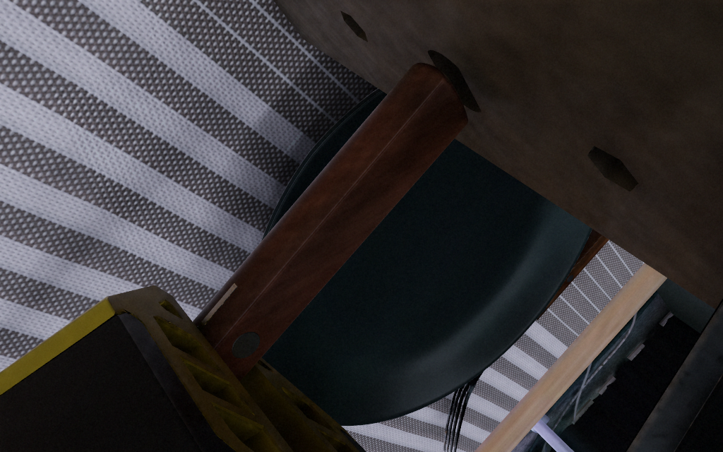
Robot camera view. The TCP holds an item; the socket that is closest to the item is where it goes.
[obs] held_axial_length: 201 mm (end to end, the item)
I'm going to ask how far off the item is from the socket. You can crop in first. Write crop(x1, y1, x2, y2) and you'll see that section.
crop(220, 0, 550, 330)
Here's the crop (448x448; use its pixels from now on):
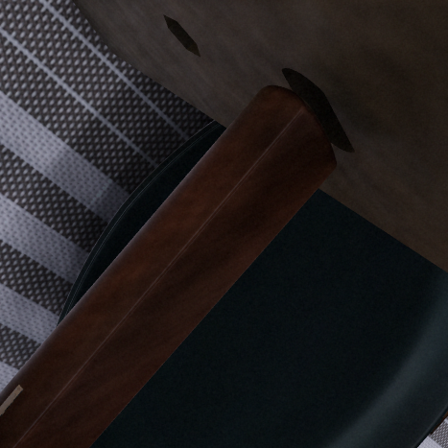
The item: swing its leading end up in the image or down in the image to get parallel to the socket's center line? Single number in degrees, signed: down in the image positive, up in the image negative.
4
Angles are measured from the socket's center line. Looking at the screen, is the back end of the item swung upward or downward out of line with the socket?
downward
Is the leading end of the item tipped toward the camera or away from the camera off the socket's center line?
Away
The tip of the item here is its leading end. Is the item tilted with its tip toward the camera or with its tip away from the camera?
It's tilted 6° with its tip away from the camera.
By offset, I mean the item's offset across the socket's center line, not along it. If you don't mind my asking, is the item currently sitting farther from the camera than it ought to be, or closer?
closer
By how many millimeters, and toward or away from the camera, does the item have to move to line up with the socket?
7.9 mm away from the camera.
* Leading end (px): [309, 116]
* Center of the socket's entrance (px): [318, 111]
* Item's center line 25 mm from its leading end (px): [198, 245]
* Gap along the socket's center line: 3.7 mm
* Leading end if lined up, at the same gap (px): [301, 128]
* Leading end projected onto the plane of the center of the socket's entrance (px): [327, 98]
